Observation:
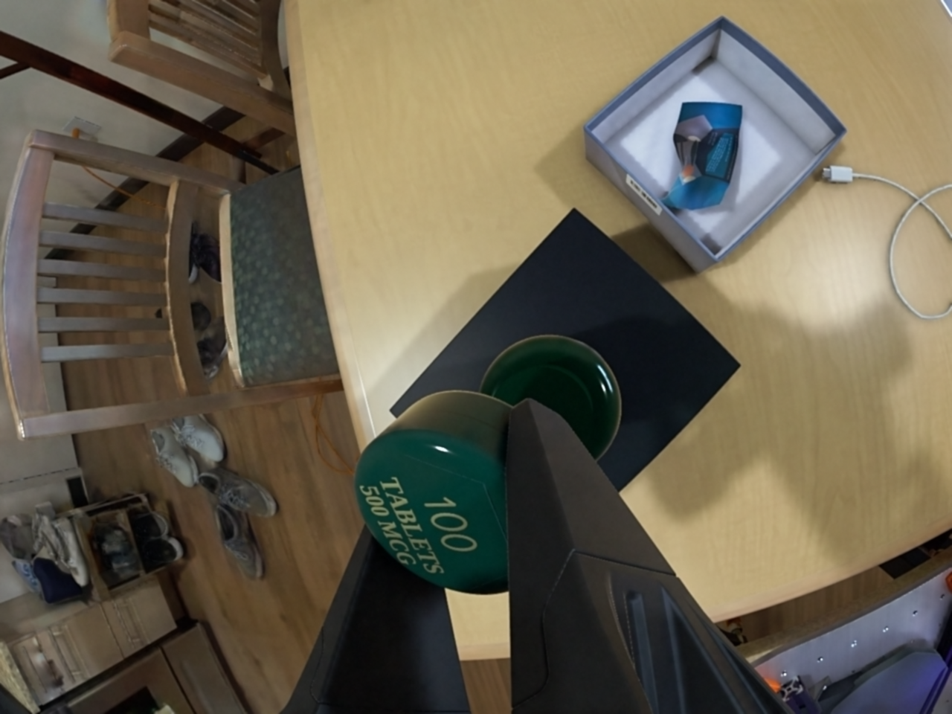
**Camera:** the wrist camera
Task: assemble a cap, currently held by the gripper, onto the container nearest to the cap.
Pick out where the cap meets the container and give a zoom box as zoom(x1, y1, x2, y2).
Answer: zoom(270, 280, 640, 650)
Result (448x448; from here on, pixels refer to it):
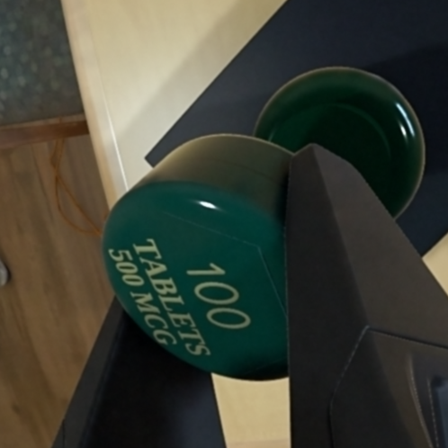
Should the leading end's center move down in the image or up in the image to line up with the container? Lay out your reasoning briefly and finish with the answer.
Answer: Leading end at x=250, y=234, container at x=326, y=169
Gap along the axis ≈ 42.3 mm
Pushed straight on, it lands at x=291, y=189
Its miss has a component of 21.3 px down in the image
Scale that way ≈ 4.03 px/mm
Offset = 21.3 / 4.03 = 5.3 mm
Answer: up
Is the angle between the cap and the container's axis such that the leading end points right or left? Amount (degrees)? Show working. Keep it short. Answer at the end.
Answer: Leading end at x=250, y=234
10 mm back along its center line: x=226, y=269
If it were straight, that would be at x=234, y=250
The difference has a component of 10.0 px left
At about 6.08 px/mm, that's 10.0 / 6.08 = 1.6 mm
Its tail end leans asin(1.6 / 10) = 9° that way, so its leading end points right
Answer: right, 9°
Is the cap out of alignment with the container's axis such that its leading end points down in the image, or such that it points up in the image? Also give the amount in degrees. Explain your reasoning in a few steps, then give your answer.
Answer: Leading end at x=250, y=234
10 mm back along its center line: x=226, y=269
If it were straight, that would be at x=234, y=250
The difference has a component of 21.3 px down in the image
At about 5.9 px/mm, that's 21.3 / 5.9 = 3.6 mm
Its tail end leans asin(3.6 / 10) = 21° that way, so its leading end points up in the image
Answer: up, 21°
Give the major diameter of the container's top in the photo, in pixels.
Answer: 127 px
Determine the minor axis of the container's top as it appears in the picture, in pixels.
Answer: 125 px
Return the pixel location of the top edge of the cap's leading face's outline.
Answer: x=231, y=132
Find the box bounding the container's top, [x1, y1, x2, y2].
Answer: [263, 105, 390, 231]
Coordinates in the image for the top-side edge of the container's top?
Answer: x=327, y=104
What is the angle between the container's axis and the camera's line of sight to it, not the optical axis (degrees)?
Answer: 11°
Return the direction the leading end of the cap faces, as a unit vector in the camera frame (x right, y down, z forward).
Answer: [0.38, -0.38, 0.84]
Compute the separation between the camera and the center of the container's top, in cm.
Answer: 13.8 cm
